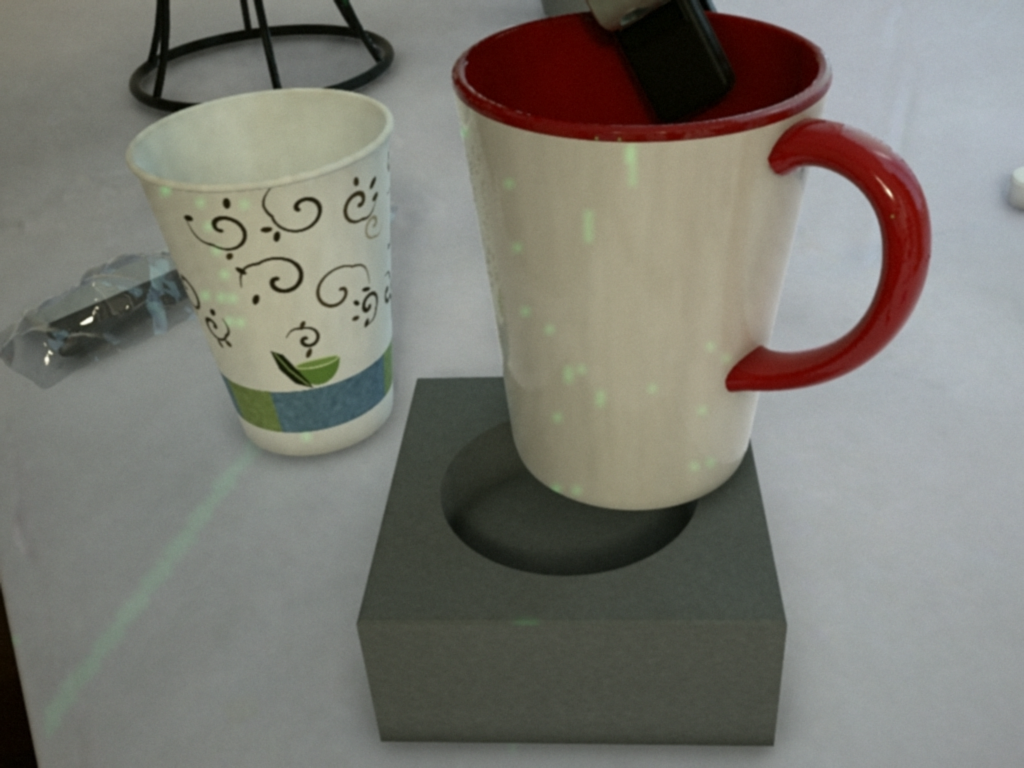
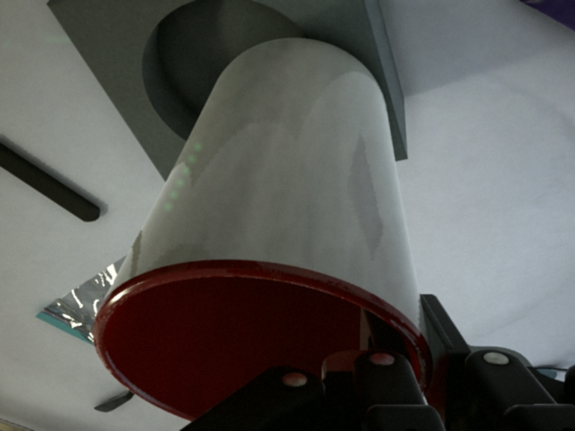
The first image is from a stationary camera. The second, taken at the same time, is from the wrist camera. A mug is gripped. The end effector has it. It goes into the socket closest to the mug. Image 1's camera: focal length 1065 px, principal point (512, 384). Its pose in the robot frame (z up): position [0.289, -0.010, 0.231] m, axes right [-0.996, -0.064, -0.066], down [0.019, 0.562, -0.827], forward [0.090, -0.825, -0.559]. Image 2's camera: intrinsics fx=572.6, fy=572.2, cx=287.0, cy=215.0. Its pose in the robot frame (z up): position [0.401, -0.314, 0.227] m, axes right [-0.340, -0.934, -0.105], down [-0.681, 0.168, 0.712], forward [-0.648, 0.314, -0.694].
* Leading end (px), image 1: (629, 435)
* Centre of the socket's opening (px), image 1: (568, 484)
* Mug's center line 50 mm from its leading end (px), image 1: (633, 283)
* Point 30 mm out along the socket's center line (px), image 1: (564, 394)
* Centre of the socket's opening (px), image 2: (234, 87)
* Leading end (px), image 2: (298, 114)
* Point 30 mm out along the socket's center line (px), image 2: (220, 136)
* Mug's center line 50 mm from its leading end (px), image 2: (284, 207)
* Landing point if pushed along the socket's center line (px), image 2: (299, 111)
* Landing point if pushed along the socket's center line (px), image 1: (629, 439)

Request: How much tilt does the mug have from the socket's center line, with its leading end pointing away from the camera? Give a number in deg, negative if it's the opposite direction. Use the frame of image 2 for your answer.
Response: -1

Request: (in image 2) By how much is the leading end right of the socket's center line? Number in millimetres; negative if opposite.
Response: 25.9

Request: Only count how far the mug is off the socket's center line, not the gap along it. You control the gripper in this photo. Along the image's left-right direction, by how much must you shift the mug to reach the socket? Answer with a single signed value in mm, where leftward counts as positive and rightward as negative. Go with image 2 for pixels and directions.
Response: +25.9 mm

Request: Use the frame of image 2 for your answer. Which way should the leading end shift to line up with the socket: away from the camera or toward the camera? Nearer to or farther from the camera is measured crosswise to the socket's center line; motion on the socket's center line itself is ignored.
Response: Toward

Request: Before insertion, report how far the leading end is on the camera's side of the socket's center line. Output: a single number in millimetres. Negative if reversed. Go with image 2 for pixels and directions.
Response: -4.0

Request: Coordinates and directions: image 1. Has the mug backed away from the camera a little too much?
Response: Yes
